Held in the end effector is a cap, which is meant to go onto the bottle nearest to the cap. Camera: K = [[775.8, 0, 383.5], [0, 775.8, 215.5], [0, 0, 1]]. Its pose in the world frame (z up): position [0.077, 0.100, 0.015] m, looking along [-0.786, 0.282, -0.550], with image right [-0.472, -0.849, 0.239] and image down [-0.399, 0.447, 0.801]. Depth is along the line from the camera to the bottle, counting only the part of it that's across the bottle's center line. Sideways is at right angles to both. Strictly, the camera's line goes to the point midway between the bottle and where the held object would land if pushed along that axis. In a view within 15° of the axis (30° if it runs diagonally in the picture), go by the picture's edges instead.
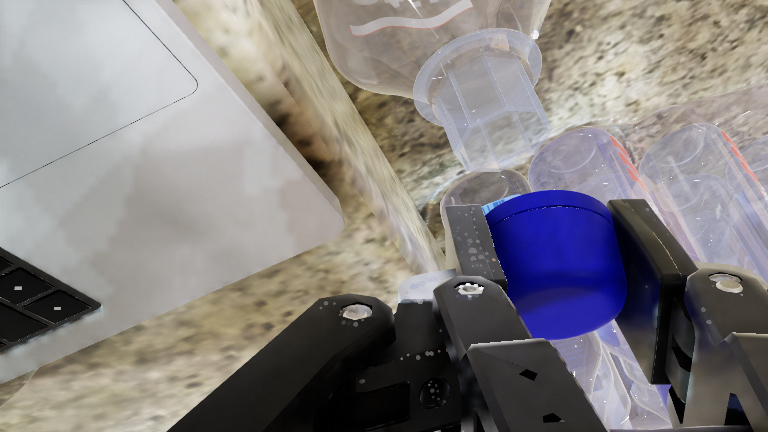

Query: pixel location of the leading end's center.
(542, 230)

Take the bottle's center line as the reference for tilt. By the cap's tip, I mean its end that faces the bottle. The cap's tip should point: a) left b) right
a

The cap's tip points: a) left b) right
b

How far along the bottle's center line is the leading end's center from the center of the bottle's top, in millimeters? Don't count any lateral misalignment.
24.4 mm

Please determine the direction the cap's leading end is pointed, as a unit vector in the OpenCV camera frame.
[-0.02, -0.81, 0.58]

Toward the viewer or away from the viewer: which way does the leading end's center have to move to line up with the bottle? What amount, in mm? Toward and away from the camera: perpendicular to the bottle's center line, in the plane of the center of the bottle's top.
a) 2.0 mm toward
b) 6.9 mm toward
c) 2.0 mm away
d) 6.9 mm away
a

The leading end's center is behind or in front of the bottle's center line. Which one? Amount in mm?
behind, 2.0 mm

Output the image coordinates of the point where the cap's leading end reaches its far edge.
(555, 263)

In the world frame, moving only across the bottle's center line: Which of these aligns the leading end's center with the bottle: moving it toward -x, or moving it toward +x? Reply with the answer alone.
+x

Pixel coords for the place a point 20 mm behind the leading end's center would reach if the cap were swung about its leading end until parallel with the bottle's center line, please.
(577, 310)

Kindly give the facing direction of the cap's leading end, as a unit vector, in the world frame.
[-0.12, -0.18, -0.98]

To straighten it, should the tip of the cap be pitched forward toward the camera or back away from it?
The tip should be pitched forward toward the camera.

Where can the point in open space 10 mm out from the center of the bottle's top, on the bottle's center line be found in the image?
(518, 174)

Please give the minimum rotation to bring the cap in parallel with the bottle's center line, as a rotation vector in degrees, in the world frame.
[10, -7, 0]

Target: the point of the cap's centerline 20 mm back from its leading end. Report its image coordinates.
(556, 312)

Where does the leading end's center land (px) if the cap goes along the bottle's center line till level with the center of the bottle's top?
(505, 145)

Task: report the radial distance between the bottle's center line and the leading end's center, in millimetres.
2.0 mm
